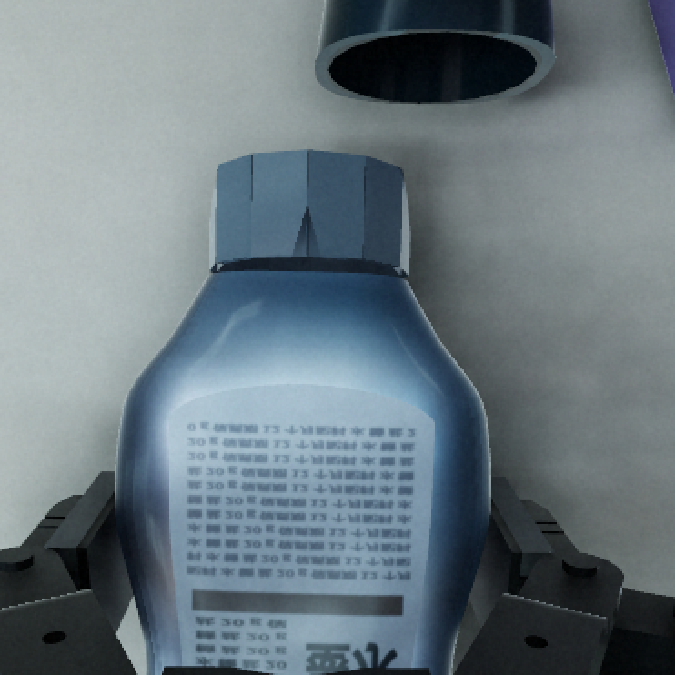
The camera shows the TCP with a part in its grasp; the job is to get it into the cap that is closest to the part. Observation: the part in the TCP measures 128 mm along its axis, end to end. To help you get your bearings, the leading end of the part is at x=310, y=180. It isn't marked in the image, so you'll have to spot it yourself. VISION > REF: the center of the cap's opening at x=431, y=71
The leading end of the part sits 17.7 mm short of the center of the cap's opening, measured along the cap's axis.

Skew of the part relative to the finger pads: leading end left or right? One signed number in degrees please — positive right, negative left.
+1
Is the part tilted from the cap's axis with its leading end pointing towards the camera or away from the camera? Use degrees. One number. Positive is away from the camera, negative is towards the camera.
+5
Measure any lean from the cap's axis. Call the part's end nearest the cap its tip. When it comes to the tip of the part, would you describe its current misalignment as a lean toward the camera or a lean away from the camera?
Away
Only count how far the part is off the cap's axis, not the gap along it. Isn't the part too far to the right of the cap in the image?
No
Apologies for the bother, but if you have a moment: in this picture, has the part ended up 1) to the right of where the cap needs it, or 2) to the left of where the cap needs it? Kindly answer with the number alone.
2
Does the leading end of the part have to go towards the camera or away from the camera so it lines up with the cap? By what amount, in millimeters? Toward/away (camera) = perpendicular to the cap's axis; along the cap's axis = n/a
0.4 mm towards
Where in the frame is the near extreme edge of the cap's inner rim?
x=441, y=31
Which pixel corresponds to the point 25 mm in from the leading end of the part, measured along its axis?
x=307, y=325
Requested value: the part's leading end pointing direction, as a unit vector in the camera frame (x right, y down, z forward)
[0.02, -1.00, -0.09]
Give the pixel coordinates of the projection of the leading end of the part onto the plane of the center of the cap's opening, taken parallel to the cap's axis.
x=312, y=72
